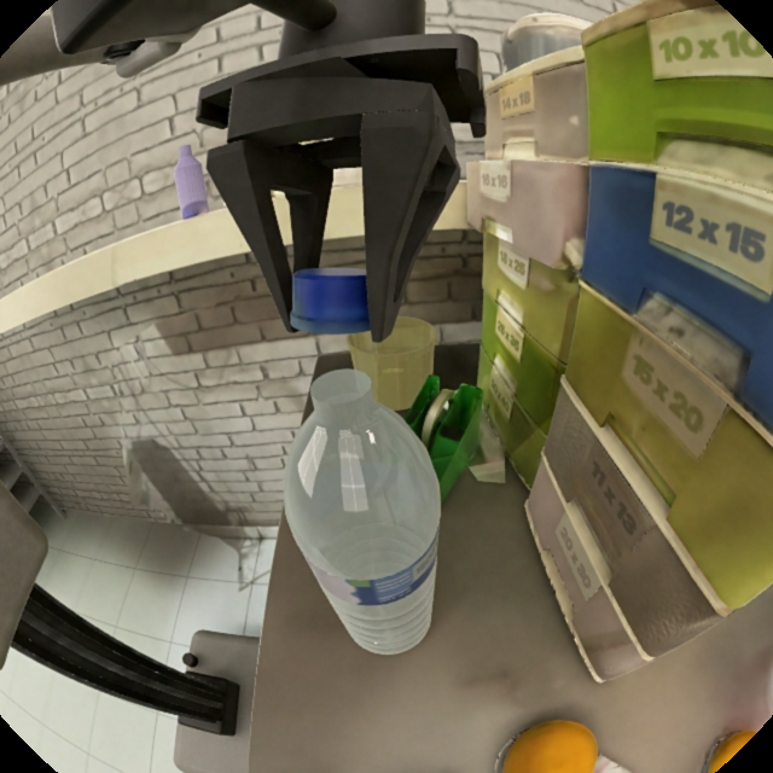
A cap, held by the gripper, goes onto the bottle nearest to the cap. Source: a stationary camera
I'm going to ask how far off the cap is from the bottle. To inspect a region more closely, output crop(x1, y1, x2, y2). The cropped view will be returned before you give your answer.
crop(220, 220, 440, 440)
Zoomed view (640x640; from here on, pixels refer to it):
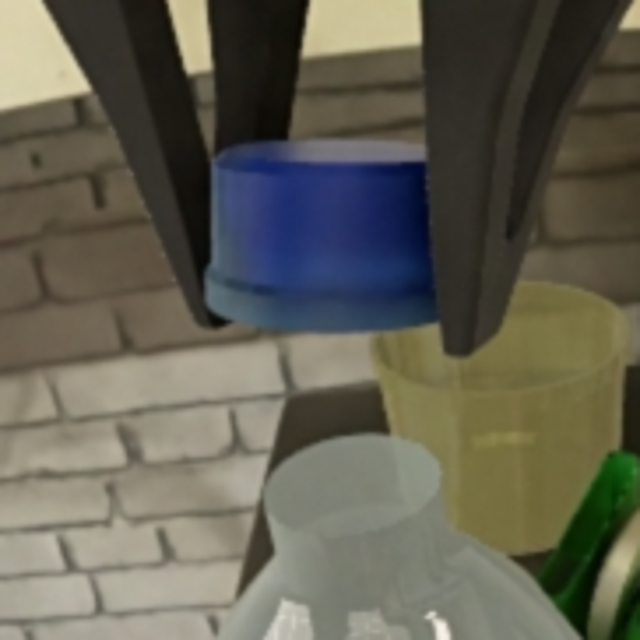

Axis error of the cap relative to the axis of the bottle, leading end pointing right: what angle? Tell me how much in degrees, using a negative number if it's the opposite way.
-9

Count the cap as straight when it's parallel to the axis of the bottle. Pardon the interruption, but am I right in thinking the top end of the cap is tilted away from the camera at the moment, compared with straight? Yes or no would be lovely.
Yes

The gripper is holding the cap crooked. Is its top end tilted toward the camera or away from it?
away

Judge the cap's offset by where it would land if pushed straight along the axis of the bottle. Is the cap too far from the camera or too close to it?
Too far from the camera, by 4.9 mm.

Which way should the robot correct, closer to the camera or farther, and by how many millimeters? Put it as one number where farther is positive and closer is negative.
-4.9 mm

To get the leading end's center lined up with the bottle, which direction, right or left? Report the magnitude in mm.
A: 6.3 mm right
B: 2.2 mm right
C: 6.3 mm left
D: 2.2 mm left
D
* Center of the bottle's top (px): (351, 481)
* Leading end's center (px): (337, 296)
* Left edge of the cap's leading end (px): (206, 298)
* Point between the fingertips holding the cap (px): (343, 333)
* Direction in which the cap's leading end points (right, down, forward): [-0.06, 0.91, 0.41]
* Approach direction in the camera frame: [0.07, 0.82, 0.56]
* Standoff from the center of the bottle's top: 26.5 mm
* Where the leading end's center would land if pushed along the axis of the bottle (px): (363, 461)
